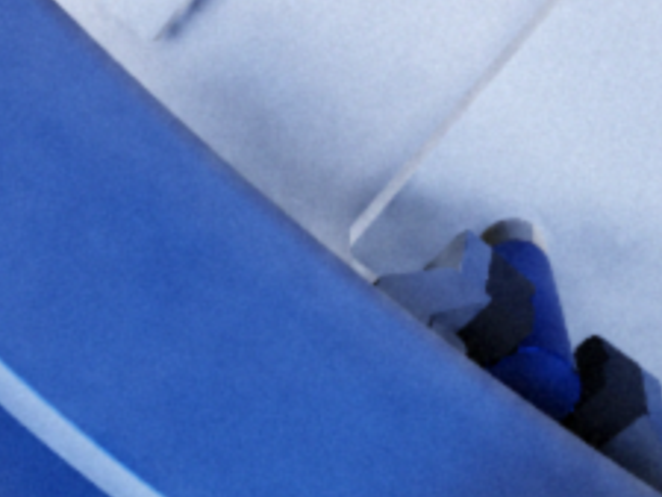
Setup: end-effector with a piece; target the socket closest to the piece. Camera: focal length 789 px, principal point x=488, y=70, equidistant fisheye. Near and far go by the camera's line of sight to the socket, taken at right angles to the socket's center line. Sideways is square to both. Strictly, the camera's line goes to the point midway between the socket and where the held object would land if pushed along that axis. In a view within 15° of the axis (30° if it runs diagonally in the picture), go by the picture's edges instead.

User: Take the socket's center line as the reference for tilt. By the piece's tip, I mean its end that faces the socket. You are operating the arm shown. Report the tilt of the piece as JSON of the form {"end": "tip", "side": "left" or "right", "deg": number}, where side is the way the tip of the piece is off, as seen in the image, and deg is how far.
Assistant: {"end": "tip", "side": "right", "deg": 9}
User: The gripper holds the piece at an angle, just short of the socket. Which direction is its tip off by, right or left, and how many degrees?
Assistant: Right, 9 degrees
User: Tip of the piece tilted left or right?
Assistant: Right
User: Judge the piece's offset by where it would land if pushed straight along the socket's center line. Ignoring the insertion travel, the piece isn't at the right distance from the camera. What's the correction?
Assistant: Move it farther from the camera.
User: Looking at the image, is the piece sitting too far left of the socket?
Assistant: Yes
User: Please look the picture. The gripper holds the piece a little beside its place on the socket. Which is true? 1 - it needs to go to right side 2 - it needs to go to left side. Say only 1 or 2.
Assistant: 1
